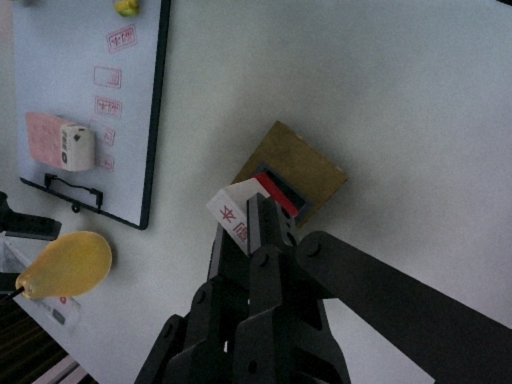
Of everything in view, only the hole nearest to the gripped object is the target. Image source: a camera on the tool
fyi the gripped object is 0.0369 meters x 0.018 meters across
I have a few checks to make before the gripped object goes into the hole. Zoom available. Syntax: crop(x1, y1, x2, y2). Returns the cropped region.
crop(220, 120, 340, 240)
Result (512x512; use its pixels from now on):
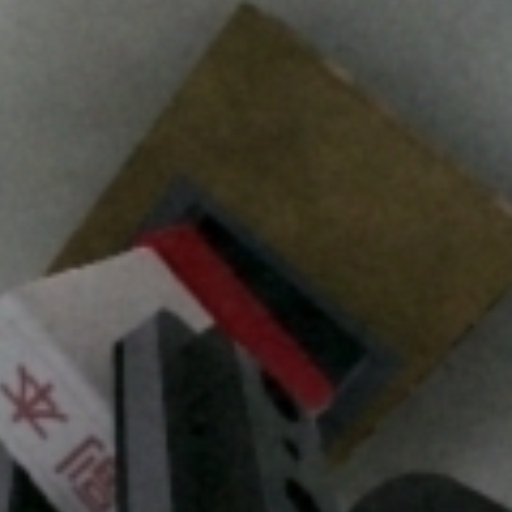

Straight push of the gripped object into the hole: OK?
No. Roll the gripped object 7.6° counterclockwise, as seen from its back end. Then push it straight in.

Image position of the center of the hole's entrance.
(242, 324)

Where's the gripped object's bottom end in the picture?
(224, 339)

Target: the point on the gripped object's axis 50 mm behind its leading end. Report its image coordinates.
(111, 410)

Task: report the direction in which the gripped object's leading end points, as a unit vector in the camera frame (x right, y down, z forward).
[0.34, -0.14, 0.93]

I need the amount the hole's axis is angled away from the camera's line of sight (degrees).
17.9°

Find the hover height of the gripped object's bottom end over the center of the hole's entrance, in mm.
11.5 mm

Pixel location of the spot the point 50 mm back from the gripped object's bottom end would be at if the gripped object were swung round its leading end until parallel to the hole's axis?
(118, 423)

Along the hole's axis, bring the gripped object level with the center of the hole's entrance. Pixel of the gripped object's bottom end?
(240, 325)
